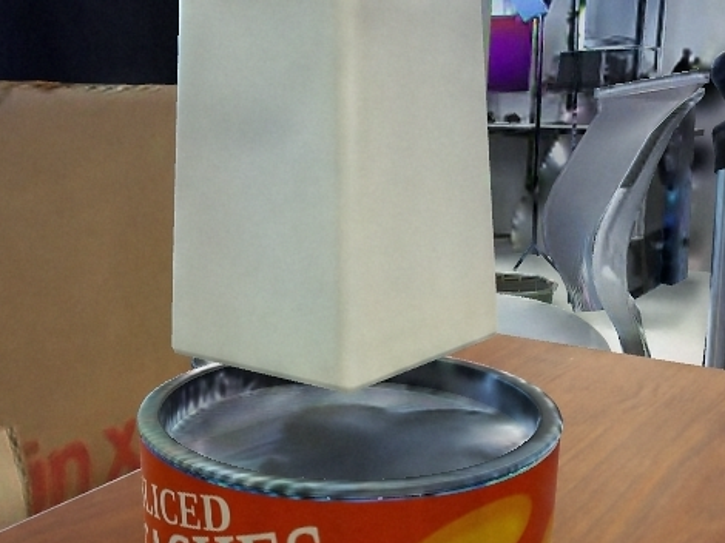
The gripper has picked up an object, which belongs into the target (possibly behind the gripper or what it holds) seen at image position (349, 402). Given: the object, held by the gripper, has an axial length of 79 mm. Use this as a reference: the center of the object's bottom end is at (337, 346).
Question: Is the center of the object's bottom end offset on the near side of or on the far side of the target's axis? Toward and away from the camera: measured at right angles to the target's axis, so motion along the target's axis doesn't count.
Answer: Near side

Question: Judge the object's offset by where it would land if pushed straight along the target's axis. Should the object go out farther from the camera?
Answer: Yes

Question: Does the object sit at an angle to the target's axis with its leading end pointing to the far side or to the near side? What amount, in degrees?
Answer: 0.5° to the near side

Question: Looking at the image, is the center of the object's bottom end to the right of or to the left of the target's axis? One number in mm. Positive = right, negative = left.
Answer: -1.9

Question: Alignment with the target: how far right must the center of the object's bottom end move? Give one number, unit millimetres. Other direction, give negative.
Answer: +1.9
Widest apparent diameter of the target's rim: 377 px
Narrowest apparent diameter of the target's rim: 125 px
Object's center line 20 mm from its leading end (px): (332, 210)
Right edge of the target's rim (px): (536, 404)
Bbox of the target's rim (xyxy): [160, 352, 537, 477]
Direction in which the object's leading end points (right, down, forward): [0.03, 0.96, 0.28]
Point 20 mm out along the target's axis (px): (350, 275)
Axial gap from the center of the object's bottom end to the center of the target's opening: 10.2 mm
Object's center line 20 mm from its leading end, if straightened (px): (337, 210)
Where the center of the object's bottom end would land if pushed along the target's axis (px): (336, 411)
